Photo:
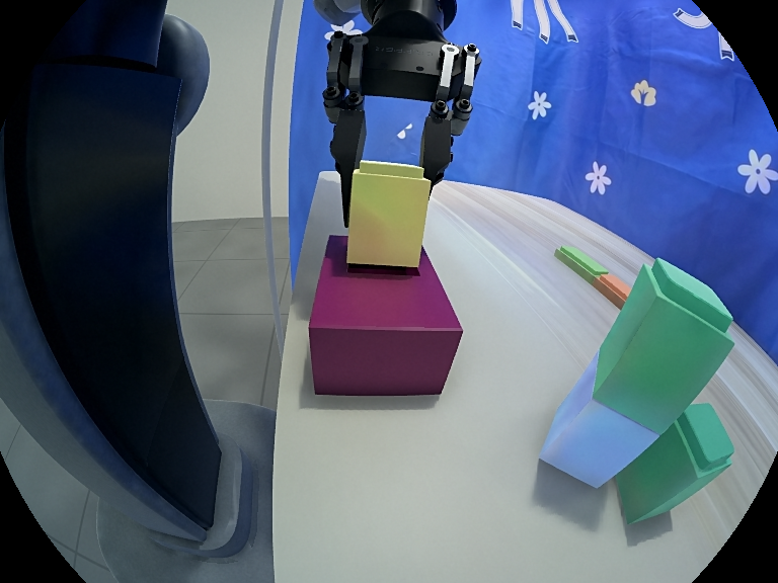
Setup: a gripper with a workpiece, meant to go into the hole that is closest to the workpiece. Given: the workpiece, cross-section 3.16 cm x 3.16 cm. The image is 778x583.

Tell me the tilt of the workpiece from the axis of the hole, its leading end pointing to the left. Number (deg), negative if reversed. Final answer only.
0
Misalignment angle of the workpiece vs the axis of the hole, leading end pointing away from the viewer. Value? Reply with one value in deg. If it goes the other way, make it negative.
-5
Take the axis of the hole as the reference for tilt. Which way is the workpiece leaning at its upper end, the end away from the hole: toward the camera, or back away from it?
Back away from it
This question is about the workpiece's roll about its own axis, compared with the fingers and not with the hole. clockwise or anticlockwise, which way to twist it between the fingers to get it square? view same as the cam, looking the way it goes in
clockwise
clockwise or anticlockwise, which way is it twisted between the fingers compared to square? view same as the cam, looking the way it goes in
anticlockwise
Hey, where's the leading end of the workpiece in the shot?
[380, 253]
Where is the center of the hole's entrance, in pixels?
[381, 258]
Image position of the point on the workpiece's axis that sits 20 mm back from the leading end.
[384, 212]
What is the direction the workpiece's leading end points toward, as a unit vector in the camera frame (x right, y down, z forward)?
[-0.10, 0.89, 0.45]
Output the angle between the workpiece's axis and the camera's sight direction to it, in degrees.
71°
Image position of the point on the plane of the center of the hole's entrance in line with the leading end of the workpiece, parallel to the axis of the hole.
[380, 258]
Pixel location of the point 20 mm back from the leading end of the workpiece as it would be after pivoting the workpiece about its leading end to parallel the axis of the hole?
[384, 213]
